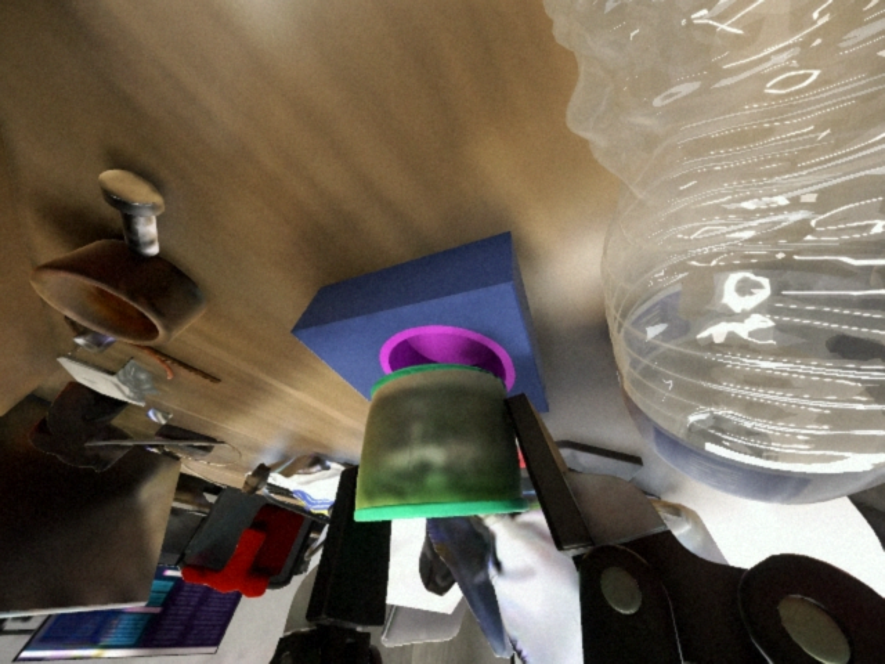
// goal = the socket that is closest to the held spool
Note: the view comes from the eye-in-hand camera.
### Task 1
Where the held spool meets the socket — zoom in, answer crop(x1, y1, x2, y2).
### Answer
crop(320, 240, 640, 560)
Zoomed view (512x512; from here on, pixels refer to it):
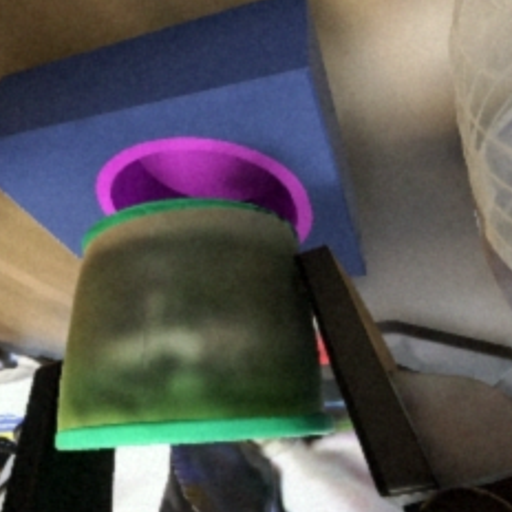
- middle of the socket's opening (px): [203, 214]
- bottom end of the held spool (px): [192, 250]
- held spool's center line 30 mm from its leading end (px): [197, 402]
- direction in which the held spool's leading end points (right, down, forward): [-0.04, -0.81, 0.59]
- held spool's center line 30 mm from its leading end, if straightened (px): [168, 398]
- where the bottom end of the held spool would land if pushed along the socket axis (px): [201, 193]
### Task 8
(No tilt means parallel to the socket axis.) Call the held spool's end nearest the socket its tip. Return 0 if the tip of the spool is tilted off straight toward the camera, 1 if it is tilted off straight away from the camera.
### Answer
0
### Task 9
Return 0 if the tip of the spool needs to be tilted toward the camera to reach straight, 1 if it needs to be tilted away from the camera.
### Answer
1
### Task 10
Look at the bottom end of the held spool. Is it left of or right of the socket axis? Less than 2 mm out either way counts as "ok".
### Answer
ok
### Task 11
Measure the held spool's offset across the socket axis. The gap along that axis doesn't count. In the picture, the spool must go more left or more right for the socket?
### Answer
More right
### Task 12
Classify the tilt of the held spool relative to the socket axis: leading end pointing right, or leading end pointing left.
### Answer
left
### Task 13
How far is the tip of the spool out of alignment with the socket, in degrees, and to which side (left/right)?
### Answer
10 degrees, left
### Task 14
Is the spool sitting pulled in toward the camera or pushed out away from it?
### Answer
Pulled in toward the camera, 9.1 mm.
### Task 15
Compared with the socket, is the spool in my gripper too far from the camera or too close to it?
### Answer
It's too close to the camera.
